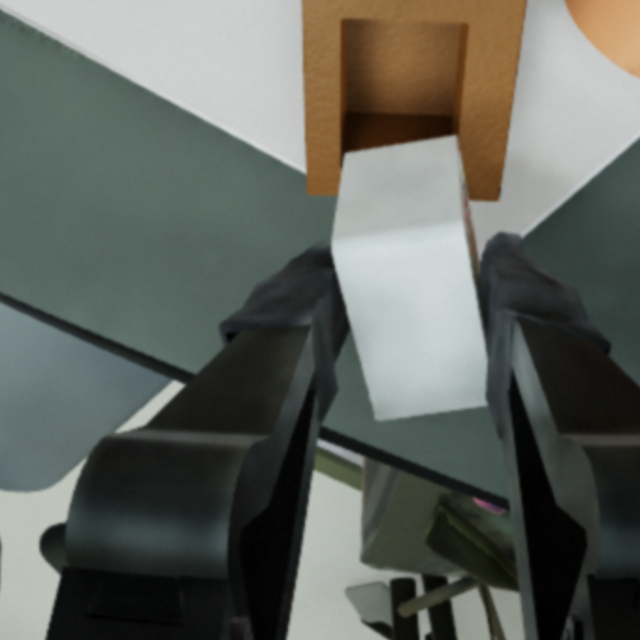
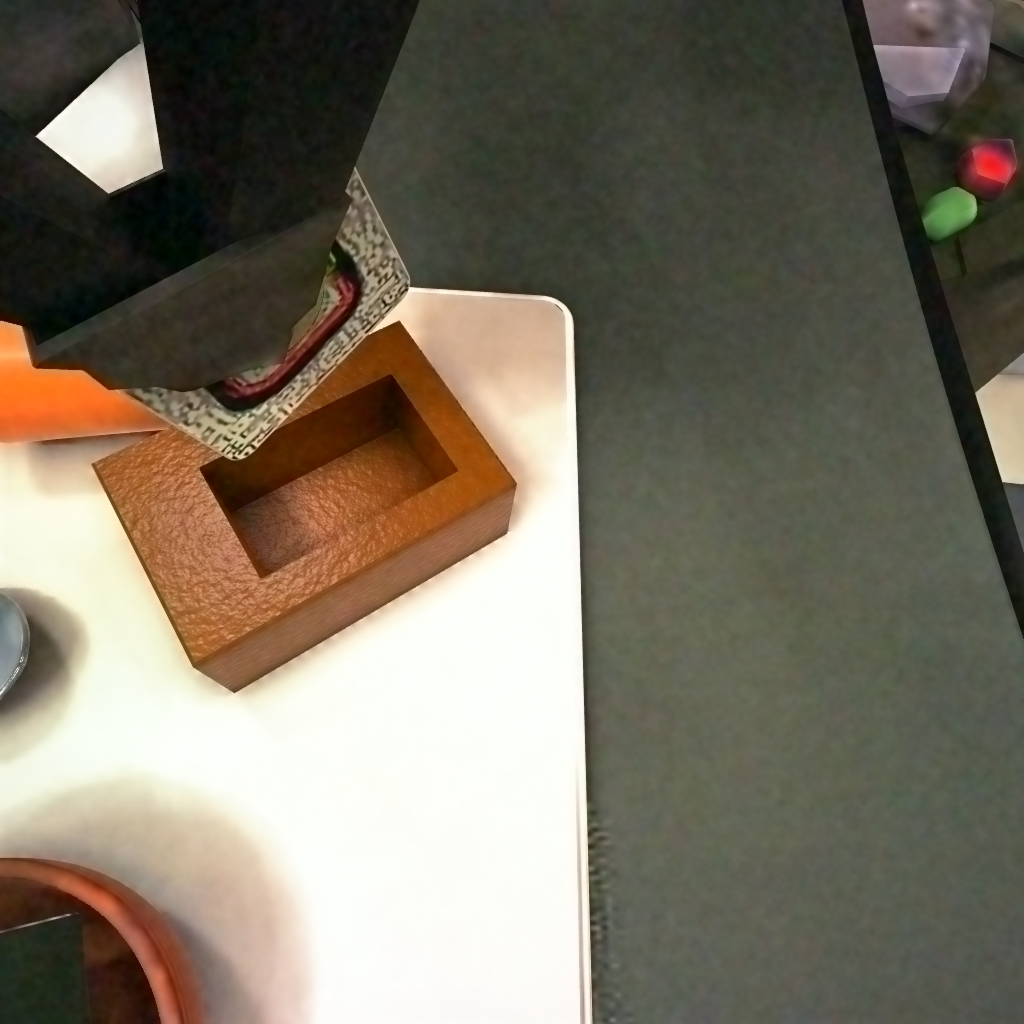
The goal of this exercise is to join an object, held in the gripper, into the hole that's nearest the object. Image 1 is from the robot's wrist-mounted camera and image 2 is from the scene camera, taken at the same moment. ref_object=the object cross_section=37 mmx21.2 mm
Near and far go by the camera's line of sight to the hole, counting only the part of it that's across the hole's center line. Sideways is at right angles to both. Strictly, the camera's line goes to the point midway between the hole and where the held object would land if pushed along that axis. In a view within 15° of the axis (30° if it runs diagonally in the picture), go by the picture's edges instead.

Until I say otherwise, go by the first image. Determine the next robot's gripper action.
Tilt the object's rear end 16 degrees farther from the camera, pivoting on its leading end. Turn it 13 degrees clockwise, as seen from its rear end. Move the object 3.8 mm left. Then slide it straight in.
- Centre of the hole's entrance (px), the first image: (401,101)
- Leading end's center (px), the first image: (417,223)
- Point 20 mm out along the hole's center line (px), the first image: (399,160)
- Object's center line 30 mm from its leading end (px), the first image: (418,309)
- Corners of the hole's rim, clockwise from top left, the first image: (340,18), (469,23), (454,175), (340,170)
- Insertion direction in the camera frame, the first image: [-0.02, -0.69, 0.72]
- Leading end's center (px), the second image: (283,334)
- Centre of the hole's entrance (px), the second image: (330,469)
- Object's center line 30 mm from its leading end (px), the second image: (164,205)
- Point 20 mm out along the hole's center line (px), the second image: (313,416)
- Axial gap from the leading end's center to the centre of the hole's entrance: 37.9 mm
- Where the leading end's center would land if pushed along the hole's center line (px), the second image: (323,453)
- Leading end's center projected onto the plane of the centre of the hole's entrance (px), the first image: (418,103)
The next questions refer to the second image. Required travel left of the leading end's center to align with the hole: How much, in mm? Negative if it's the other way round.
-0.3
